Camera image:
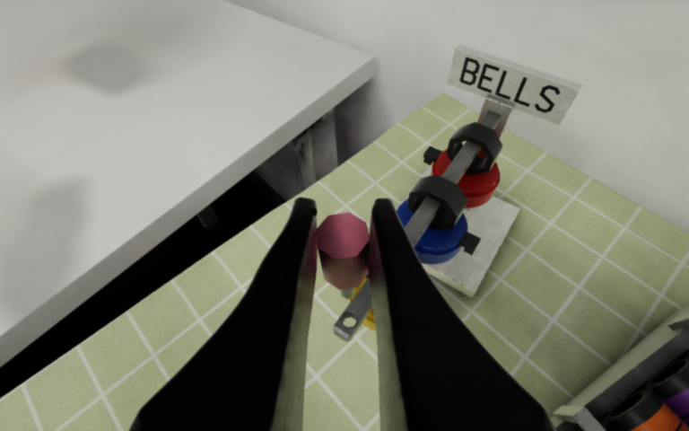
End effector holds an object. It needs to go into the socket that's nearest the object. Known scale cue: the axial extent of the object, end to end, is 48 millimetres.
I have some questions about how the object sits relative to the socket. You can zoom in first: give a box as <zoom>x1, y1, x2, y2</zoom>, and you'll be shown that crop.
<zoom>300, 260, 400, 360</zoom>
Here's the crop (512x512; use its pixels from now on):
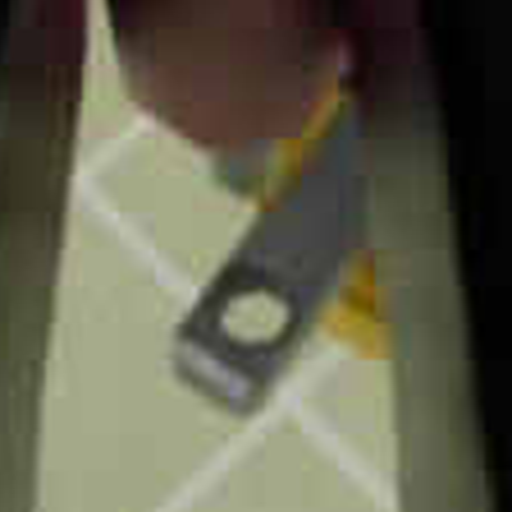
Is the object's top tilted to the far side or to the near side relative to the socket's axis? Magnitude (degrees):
near side, 1°
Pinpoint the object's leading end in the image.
(246, 187)
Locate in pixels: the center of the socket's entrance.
(255, 304)
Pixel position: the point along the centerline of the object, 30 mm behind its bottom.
(230, 11)
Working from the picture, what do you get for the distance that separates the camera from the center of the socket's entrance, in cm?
17.7 cm
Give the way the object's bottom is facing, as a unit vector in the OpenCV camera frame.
[0.04, 0.55, 0.83]
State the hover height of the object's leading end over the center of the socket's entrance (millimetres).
27.9 mm
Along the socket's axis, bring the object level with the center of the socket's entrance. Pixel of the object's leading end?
(252, 310)
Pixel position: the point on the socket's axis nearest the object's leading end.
(249, 180)
